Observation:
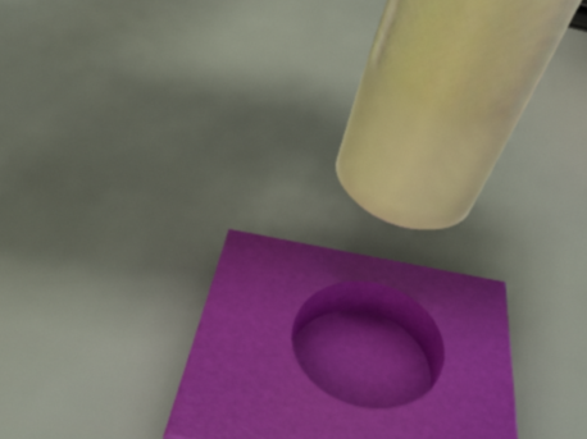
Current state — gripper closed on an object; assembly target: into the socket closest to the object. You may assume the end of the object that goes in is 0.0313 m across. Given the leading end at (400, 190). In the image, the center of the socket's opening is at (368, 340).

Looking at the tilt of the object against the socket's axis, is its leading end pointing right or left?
left
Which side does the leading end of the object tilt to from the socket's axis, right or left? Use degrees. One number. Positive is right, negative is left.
-4
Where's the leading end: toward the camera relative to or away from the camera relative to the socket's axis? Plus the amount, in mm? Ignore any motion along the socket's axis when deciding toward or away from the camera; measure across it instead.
24 mm away
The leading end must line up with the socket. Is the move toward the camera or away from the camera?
toward
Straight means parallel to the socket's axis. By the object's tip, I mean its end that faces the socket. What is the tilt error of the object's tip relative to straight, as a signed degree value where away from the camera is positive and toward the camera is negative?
-6°
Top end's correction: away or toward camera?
toward
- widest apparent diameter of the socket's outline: 156 px
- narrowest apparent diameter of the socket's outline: 123 px
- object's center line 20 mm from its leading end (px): (433, 111)
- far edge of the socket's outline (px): (386, 285)
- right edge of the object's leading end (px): (462, 214)
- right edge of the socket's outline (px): (443, 364)
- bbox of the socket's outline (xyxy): [291, 281, 444, 408]
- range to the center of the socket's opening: 14.6 cm
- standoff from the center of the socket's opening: 24 mm
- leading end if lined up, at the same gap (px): (393, 269)
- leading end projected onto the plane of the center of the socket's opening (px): (378, 264)
